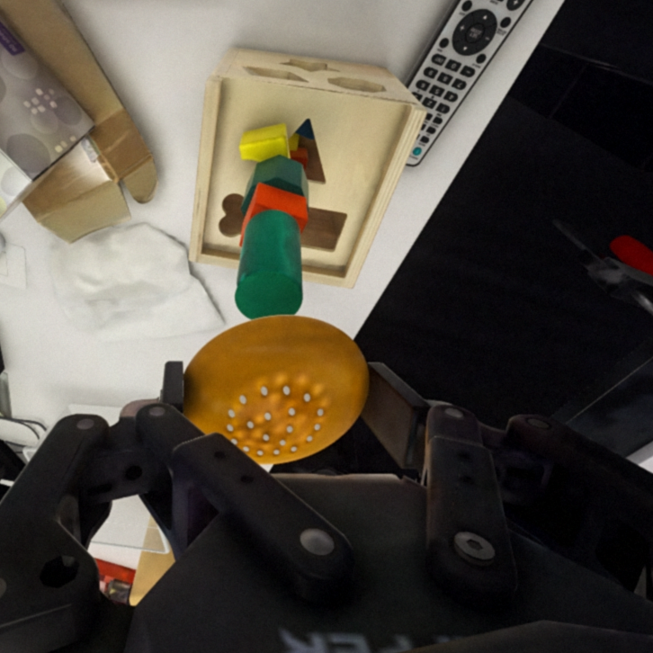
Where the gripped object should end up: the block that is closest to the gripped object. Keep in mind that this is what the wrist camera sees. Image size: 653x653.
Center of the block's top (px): (268, 299)
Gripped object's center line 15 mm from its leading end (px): (279, 418)
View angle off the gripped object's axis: 47°
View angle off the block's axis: 37°

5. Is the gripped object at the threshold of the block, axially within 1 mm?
No
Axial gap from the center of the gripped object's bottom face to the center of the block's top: 42.4 mm
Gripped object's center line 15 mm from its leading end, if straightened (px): (269, 419)
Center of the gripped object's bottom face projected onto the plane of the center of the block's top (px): (273, 318)

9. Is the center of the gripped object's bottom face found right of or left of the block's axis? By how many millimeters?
Right, 2.8 mm

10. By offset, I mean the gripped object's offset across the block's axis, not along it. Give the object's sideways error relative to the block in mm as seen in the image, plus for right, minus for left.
+2.8 mm

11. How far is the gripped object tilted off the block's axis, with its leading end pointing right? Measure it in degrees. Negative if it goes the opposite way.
-14

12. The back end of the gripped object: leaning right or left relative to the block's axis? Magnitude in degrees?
Right, 14°

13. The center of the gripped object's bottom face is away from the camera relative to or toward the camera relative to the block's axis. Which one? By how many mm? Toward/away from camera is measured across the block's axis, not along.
Away, 10.7 mm

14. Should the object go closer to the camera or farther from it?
Closer

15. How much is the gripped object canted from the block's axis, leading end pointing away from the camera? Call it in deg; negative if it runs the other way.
3
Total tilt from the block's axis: 15°
